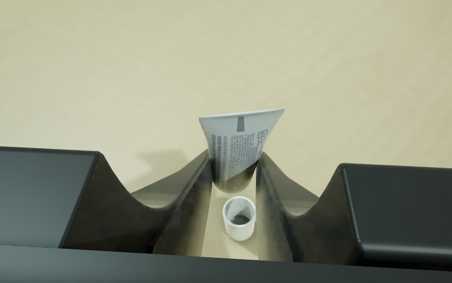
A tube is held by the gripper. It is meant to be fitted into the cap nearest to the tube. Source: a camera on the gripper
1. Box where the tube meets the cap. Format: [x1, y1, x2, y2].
[180, 110, 300, 230]
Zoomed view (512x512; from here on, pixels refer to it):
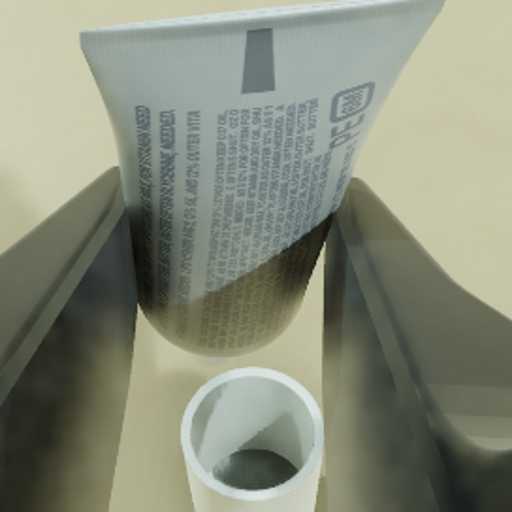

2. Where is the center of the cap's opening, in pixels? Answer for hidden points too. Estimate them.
(252, 432)

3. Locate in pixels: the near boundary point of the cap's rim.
(254, 490)

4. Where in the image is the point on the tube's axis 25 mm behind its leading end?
(226, 237)

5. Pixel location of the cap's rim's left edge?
(190, 433)

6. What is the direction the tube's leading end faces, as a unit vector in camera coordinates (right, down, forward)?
[-0.05, 0.44, 0.90]

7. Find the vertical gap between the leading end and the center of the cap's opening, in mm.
14.7 mm

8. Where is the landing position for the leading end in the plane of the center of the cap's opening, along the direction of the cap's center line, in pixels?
(214, 399)

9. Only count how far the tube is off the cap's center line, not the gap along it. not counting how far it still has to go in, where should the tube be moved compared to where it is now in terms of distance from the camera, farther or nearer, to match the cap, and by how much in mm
nearer, 3.8 mm

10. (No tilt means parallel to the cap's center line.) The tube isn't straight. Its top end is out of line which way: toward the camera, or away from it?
toward

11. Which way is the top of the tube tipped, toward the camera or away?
toward

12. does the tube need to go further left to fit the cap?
no

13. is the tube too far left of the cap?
yes

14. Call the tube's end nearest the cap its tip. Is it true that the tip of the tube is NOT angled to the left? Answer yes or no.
no
